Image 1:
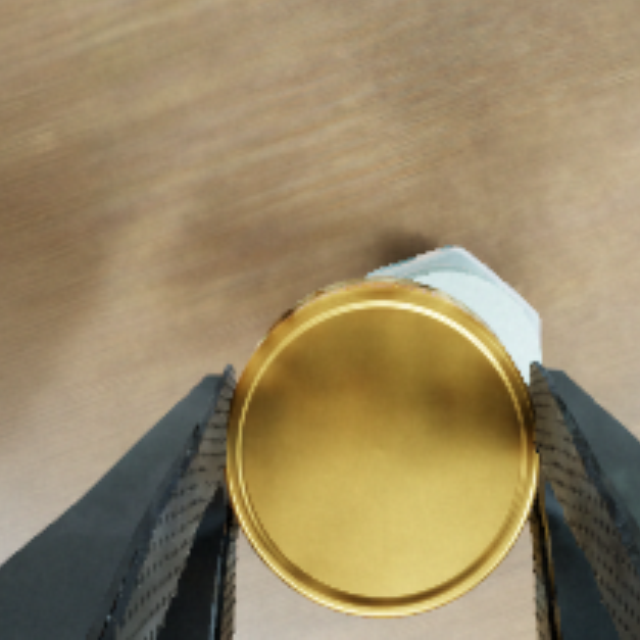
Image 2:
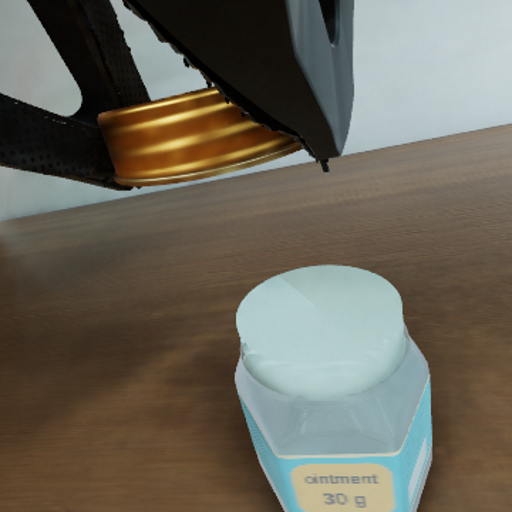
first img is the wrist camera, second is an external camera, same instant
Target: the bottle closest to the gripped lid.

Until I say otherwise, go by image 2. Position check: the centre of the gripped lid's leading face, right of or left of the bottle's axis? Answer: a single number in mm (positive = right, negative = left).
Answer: -12.2
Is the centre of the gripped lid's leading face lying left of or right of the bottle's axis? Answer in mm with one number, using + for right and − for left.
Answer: -12.2
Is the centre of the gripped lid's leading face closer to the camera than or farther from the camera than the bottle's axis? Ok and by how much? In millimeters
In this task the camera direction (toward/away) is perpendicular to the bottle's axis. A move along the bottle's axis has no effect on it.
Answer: 3.9 mm farther
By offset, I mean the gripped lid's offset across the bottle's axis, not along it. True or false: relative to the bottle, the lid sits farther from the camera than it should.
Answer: True
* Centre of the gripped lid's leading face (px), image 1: x=380, y=424
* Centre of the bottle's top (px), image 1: x=449, y=365
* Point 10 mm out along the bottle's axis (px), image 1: x=454, y=375
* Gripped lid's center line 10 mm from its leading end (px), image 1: x=381, y=446
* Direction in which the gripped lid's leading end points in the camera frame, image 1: [0.01, 0.12, 0.99]
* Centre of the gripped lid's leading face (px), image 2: x=220, y=152
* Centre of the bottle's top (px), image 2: x=314, y=304
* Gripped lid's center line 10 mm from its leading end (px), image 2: x=207, y=97
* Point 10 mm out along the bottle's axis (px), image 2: x=307, y=263
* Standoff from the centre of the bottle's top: 34.9 mm
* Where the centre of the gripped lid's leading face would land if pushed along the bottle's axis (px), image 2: x=257, y=305
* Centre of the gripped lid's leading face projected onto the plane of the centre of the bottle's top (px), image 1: x=381, y=376
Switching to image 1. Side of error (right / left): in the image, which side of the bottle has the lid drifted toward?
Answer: Left
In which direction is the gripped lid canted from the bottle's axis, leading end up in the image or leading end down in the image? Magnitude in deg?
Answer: 0°
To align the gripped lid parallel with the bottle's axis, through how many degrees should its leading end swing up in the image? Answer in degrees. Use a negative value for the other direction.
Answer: 0
